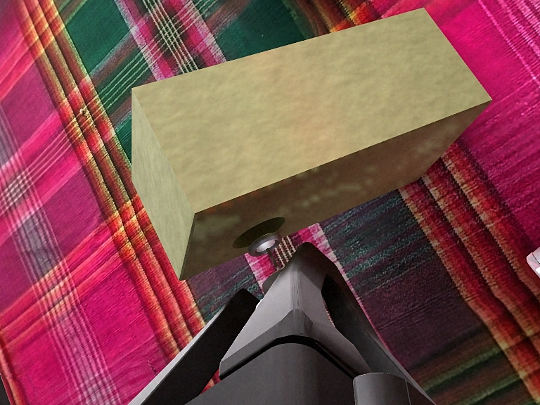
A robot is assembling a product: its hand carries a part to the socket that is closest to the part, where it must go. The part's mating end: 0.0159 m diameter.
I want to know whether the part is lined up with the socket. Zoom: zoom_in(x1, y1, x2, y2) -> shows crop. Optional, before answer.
zoom_in(210, 190, 310, 290)
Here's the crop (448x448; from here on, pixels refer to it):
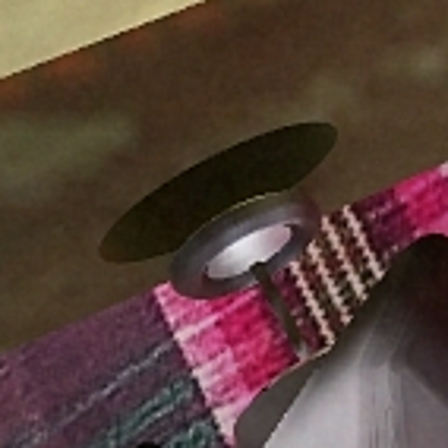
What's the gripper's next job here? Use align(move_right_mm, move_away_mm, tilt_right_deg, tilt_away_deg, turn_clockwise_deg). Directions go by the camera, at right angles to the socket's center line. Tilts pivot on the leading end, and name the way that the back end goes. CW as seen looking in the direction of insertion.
align(0.1, -8.1, 0, 6, 0)
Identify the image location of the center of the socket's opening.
[219, 194]
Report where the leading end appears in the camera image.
[235, 227]
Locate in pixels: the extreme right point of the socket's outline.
[336, 130]
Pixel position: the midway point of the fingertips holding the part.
[337, 399]
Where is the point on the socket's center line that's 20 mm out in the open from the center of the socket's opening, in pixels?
[350, 438]
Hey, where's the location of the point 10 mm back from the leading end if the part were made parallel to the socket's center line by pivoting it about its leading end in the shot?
[297, 342]
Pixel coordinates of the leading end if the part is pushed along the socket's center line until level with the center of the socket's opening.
[231, 219]
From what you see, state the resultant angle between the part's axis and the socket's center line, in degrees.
5.6°
